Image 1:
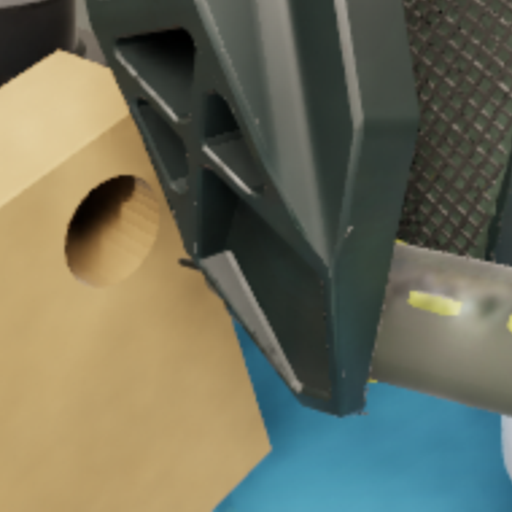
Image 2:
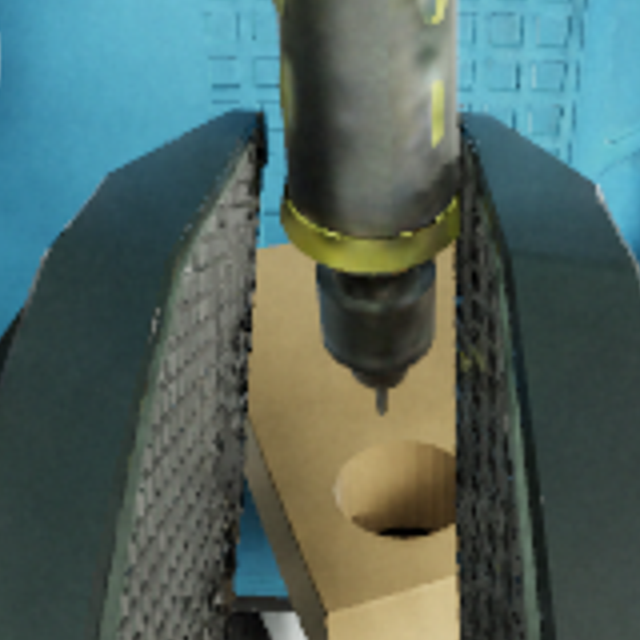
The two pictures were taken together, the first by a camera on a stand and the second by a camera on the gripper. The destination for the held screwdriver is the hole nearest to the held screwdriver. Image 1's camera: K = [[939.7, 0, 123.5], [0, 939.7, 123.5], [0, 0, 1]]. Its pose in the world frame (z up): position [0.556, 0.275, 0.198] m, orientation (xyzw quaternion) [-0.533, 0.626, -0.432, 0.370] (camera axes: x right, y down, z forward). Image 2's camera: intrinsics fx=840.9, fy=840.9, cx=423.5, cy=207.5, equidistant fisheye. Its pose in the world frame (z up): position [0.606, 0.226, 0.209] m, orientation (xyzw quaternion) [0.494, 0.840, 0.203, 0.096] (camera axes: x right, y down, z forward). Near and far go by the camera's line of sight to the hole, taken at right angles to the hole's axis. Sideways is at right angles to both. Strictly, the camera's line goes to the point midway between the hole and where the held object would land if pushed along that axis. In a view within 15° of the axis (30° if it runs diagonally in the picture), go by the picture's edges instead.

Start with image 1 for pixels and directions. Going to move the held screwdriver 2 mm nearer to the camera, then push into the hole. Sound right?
Not yet. Swing the held screwdriver's tail end 11° toward the bottom of the picture and 9° further from the camera, pivoting on its leading end. Then make that move, and slide it straight in.
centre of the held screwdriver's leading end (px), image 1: (180, 261)
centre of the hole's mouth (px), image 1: (113, 231)
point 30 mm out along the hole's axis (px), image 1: (287, 333)
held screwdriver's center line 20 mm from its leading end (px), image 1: (303, 290)
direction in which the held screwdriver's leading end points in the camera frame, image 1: [-0.61, -0.04, 0.79]
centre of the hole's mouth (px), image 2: (404, 487)
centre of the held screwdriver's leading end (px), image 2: (382, 413)
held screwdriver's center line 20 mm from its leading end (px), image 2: (376, 276)
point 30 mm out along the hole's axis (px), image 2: (401, 250)
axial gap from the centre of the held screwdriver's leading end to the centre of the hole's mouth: 10 mm
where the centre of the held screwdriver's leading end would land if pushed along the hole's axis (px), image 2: (384, 483)
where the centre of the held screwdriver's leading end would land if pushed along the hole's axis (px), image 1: (127, 230)
